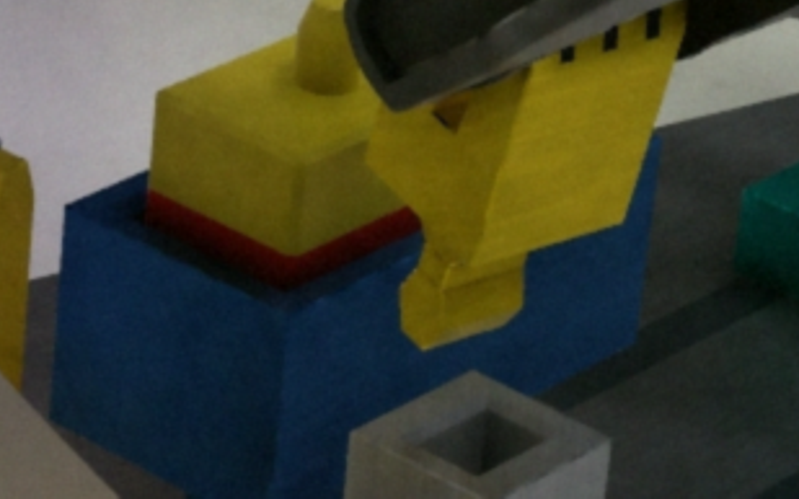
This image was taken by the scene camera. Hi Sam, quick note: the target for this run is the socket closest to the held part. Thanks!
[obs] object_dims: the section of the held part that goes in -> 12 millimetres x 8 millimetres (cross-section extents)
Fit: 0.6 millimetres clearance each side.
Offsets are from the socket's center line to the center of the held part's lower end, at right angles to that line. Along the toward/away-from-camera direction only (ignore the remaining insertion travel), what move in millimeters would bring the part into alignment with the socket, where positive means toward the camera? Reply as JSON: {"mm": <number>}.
{"mm": -2.2}
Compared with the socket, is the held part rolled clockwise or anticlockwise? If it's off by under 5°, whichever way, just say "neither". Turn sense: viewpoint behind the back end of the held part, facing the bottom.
clockwise
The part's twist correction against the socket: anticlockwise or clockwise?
The twist correction is anticlockwise.
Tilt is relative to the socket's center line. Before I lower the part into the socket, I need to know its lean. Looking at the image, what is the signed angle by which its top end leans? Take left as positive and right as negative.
-8°
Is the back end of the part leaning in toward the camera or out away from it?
toward
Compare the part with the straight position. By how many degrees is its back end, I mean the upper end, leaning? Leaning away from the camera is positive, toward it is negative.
-9°
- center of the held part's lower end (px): [452, 328]
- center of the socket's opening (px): [481, 434]
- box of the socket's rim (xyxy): [405, 395, 557, 473]
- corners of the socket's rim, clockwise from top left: [405, 437], [487, 395], [557, 430], [476, 473]
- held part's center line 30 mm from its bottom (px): [515, 117]
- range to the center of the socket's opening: 59.3 cm
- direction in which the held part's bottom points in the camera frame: [-0.25, 0.79, 0.56]
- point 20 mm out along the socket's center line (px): [499, 279]
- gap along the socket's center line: 14.4 mm
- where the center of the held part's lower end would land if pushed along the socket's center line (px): [439, 439]
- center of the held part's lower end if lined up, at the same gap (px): [494, 323]
